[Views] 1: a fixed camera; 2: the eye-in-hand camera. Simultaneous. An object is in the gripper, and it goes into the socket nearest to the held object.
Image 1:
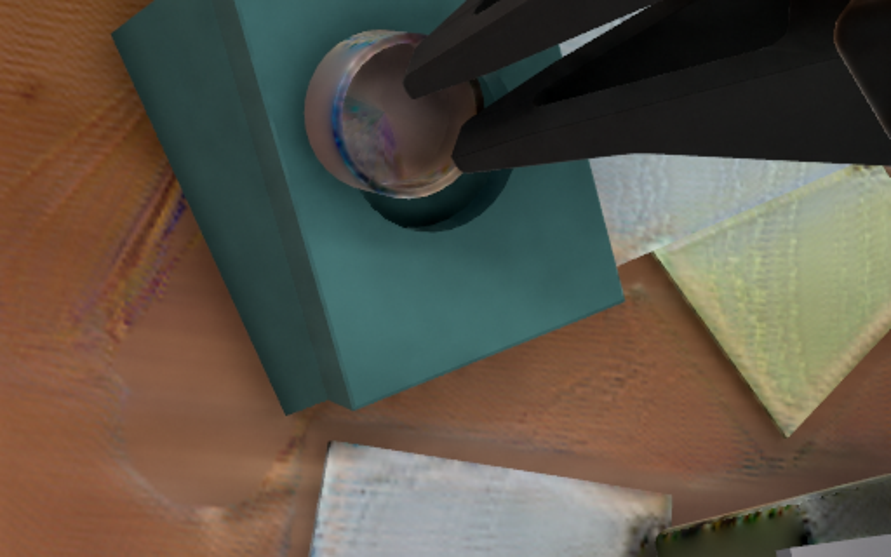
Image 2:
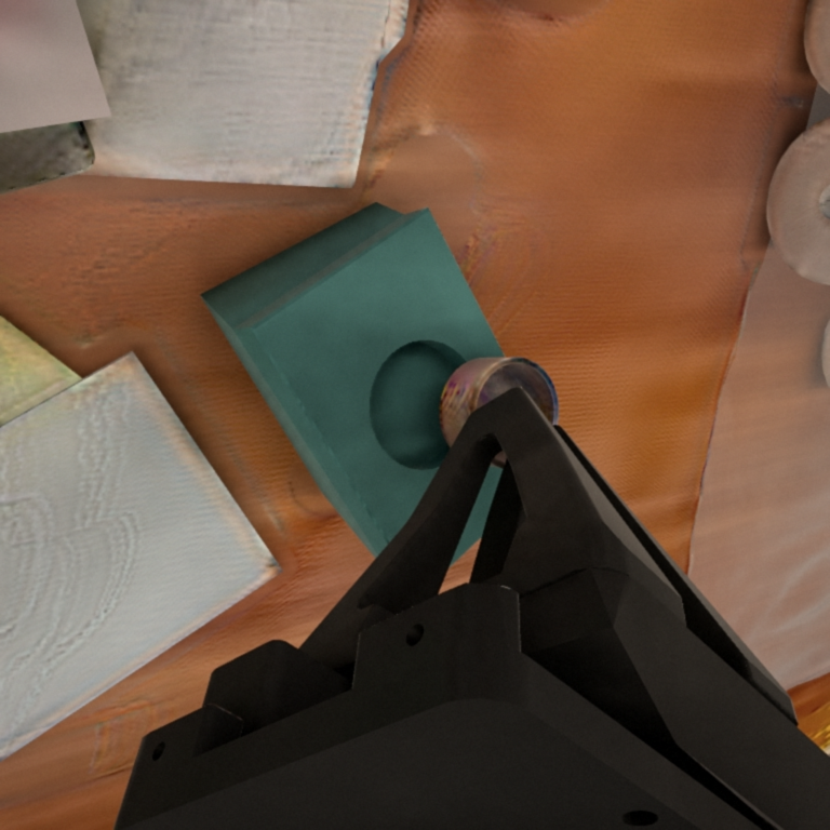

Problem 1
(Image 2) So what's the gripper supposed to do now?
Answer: Shift the object 13.6 mm closer to the camera. Then push it straight in.
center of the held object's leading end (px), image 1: (379, 110)
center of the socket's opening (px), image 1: (434, 138)
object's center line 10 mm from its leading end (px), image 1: (403, 115)
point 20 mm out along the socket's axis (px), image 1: (485, 148)
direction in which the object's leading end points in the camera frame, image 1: [-0.41, -0.13, 0.90]
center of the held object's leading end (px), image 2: (484, 411)
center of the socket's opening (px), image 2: (426, 405)
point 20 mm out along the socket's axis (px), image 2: (474, 408)
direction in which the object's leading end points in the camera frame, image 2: [-0.53, -0.05, 0.85]
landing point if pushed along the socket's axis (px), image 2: (471, 410)
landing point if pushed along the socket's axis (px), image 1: (366, 108)
